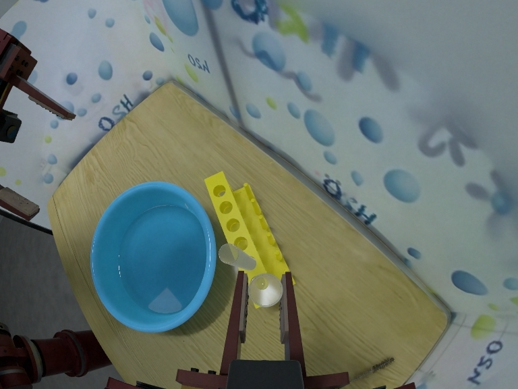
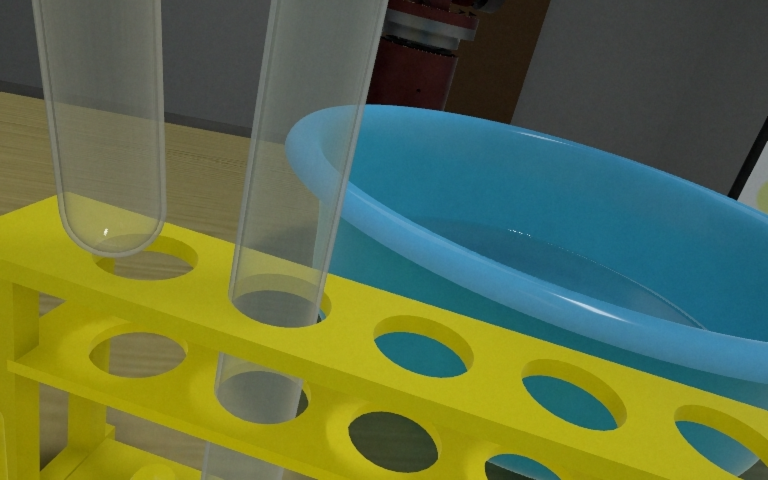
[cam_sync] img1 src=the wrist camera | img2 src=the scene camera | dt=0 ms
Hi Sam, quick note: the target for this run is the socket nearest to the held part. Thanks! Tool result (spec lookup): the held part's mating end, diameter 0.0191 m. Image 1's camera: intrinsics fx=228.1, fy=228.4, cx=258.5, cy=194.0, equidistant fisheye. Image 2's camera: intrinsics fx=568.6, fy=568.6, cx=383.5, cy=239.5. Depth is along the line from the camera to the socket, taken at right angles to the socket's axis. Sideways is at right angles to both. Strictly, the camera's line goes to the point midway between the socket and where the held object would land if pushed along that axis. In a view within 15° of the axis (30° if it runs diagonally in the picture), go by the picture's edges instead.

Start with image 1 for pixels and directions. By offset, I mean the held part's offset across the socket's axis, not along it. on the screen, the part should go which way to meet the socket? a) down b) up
b
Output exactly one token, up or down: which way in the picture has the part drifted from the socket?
down
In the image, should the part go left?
Yes
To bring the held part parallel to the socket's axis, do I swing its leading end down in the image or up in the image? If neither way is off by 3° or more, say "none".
none
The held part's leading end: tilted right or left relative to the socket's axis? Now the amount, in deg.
Left, 6.7°
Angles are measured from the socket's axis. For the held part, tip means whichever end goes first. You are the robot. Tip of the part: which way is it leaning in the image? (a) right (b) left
b
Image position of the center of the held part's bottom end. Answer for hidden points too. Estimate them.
(262, 283)
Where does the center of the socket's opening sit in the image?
(257, 283)
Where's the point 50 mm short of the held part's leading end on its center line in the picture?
(262, 284)
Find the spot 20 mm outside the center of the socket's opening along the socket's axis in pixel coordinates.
(255, 283)
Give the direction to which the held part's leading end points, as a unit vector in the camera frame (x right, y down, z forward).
[0.00, 0.36, 0.93]
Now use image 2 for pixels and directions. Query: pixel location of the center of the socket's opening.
(146, 255)
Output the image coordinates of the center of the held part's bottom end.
(118, 251)
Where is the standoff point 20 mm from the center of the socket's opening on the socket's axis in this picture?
(153, 170)
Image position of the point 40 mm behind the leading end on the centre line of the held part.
(102, 56)
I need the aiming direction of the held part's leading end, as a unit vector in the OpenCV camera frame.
[-0.15, 0.87, 0.47]
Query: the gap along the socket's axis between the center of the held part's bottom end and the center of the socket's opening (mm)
2.4 mm
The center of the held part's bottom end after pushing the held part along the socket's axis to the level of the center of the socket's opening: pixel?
(117, 261)
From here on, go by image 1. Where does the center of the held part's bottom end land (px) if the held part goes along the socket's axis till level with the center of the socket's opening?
(262, 283)
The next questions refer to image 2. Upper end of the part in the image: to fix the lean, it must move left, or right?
right
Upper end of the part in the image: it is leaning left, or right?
left
